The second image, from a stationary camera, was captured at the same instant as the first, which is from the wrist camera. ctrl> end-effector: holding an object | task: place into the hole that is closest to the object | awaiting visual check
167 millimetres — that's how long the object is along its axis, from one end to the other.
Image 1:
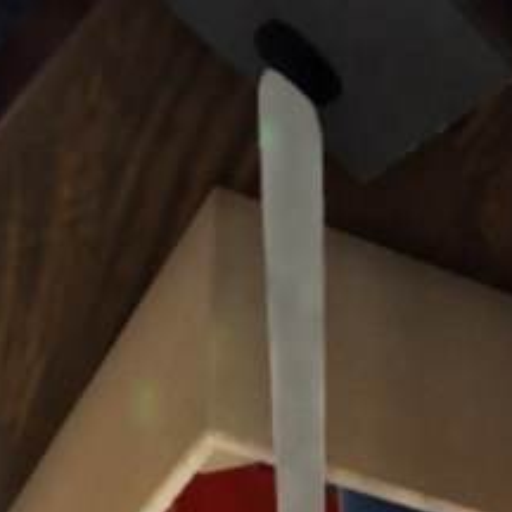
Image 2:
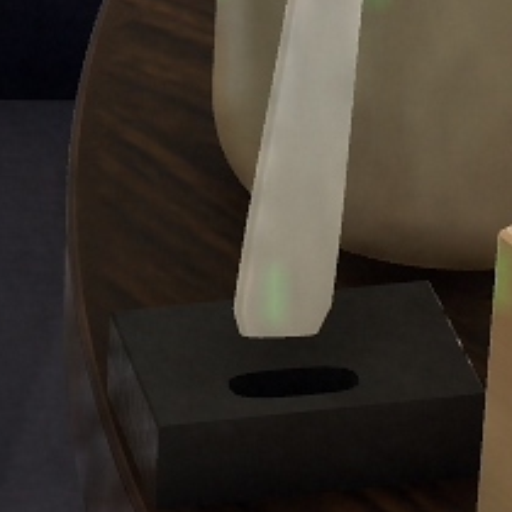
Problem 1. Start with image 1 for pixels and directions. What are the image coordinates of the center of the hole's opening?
[298, 64]
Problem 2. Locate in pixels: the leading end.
[289, 91]
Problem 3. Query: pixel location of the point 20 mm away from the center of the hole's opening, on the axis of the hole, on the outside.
[299, 149]
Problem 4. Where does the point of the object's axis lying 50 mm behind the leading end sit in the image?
[296, 344]
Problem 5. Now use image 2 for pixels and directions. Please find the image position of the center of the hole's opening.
[293, 382]
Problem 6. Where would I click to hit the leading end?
[279, 332]
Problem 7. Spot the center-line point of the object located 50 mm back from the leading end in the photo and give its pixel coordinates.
[318, 42]
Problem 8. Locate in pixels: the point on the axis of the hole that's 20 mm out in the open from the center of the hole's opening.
[299, 268]
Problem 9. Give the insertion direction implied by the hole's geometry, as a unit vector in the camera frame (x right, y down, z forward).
[-0.03, 0.83, 0.56]
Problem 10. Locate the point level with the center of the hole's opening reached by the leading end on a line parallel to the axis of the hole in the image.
[276, 383]
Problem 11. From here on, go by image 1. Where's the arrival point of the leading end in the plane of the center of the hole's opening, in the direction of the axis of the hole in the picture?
[289, 53]
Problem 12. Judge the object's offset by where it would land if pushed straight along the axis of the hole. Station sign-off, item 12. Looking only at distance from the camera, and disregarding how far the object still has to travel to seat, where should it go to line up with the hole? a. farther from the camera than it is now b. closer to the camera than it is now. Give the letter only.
a
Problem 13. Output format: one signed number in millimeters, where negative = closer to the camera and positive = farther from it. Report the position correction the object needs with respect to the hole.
2
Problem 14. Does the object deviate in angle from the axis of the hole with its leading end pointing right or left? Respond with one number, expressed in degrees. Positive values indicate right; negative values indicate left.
-1.0
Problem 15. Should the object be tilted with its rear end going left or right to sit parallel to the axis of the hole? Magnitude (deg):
Left, 1.0 degrees
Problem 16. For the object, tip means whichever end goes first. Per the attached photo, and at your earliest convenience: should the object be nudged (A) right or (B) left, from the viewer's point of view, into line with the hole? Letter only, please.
A
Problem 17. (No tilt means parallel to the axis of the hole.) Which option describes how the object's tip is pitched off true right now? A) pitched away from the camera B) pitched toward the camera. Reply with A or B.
B
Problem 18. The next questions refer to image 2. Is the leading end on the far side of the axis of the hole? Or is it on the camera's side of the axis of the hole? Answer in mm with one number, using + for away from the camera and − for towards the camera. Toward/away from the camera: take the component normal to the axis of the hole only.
-1
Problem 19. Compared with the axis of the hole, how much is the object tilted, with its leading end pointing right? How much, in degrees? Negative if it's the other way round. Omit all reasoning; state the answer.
-4.0
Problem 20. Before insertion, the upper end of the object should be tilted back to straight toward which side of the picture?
Left
